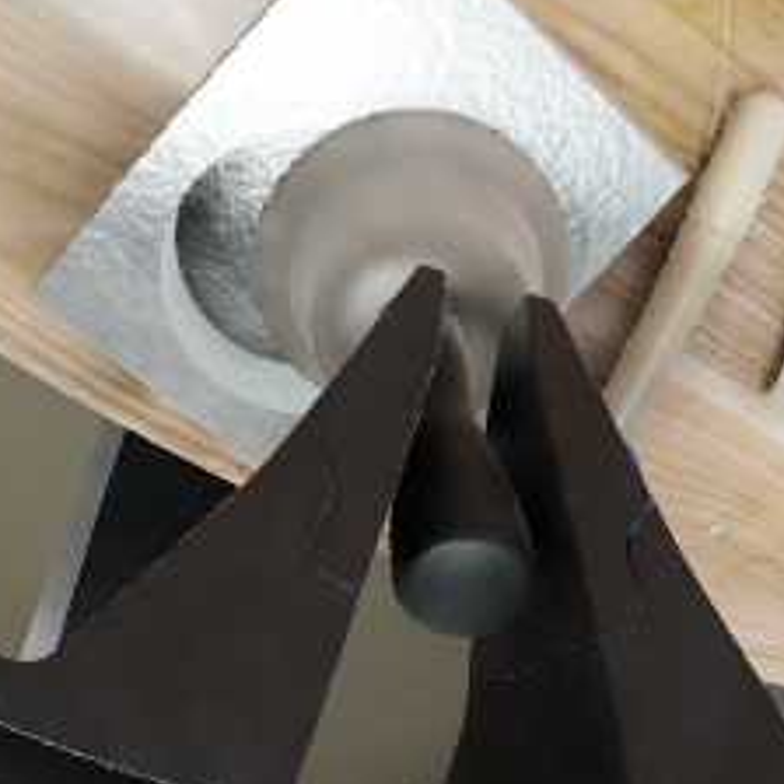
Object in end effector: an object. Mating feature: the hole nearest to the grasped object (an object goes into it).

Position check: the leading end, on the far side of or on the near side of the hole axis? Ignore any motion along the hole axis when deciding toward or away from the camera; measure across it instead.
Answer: Near side
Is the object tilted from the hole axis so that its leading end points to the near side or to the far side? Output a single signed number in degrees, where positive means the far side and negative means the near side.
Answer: 7.9
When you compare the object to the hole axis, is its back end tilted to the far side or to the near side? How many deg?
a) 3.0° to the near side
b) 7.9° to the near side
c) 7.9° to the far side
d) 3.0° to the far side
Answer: b
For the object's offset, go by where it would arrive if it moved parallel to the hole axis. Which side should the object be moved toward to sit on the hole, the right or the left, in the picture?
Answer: left
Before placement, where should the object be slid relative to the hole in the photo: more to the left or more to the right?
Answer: It should be slid more to the left.
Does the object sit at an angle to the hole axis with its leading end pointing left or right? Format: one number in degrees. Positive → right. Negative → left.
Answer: 3.7
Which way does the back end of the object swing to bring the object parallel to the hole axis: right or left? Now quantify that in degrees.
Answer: Right, 3.7°
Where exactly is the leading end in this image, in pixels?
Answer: (412, 268)
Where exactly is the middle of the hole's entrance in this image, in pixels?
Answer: (314, 280)
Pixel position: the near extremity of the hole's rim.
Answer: (284, 130)
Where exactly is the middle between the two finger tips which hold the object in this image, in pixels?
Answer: (486, 295)
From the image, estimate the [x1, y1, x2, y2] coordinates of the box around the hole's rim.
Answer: [160, 127, 469, 414]
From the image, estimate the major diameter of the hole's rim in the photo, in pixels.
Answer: 309 px
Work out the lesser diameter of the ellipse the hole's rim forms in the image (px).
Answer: 286 px
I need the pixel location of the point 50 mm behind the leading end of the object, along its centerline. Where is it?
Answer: (424, 335)
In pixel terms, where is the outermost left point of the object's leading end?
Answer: (255, 294)
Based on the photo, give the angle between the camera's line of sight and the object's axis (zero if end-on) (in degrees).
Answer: 14.3°
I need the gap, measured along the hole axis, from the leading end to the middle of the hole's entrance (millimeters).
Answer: 8.3 mm
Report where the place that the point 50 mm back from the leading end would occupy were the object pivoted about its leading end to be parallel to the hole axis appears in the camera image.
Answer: (447, 366)
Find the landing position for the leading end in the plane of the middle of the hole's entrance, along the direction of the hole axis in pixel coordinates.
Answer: (408, 256)
